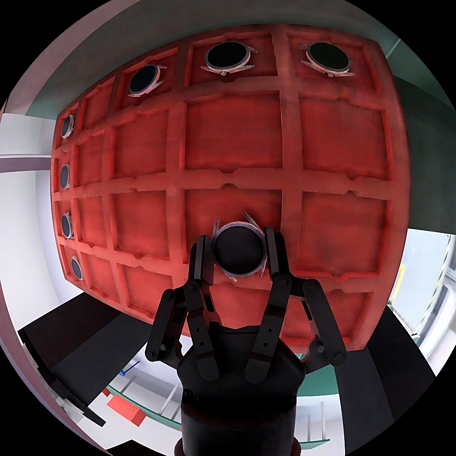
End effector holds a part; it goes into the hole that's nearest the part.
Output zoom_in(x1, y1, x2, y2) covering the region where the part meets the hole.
zoom_in(120, 130, 330, 340)
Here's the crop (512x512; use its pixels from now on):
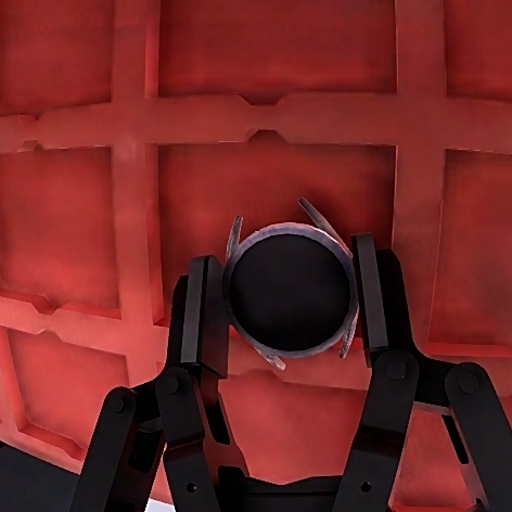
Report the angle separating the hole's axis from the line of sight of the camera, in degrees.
19°
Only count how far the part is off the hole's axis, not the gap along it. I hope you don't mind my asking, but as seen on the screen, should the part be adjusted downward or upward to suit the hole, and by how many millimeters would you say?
Upward, 13.7 mm
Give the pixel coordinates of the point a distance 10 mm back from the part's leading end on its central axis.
(288, 294)
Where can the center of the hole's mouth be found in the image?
(261, 245)
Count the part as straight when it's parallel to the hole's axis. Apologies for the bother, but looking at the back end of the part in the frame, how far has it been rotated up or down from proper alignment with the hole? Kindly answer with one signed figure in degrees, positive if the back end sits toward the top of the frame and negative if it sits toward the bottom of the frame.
+3°
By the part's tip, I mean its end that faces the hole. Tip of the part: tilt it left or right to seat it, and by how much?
Right by 3°
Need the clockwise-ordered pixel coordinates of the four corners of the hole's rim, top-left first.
(144, 131), (399, 131), (381, 362), (152, 334)
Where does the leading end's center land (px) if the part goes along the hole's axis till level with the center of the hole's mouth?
(293, 285)
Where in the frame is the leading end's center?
(292, 286)
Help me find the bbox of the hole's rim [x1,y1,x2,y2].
[144, 131, 399, 362]
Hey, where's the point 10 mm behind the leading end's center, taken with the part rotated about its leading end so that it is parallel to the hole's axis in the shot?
(287, 295)
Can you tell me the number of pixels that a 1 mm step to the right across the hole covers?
2.8
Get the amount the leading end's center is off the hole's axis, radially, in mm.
18.1 mm
